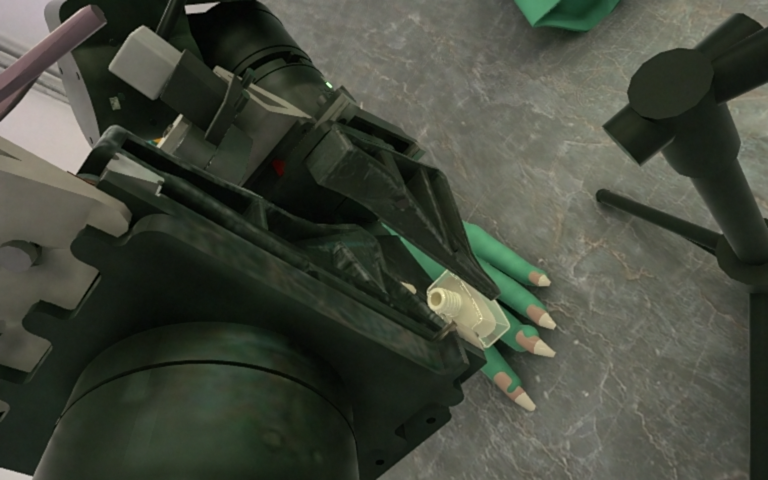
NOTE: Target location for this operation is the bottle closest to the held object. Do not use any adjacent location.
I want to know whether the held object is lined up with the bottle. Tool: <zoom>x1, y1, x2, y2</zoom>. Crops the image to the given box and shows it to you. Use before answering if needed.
<zoom>370, 250, 470, 350</zoom>
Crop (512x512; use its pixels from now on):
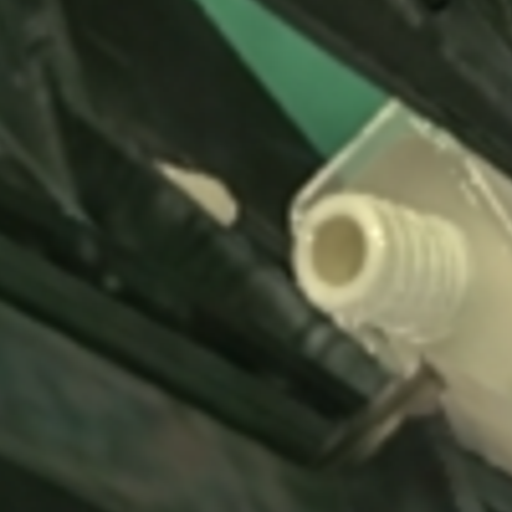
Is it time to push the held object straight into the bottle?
Yes. It's lined up and straight, so guide it straight in.
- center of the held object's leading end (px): (227,211)
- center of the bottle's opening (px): (336,250)
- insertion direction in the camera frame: [0.65, 0.29, 0.71]
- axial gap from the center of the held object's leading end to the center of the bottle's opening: 17 mm
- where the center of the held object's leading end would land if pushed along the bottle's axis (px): (338,252)
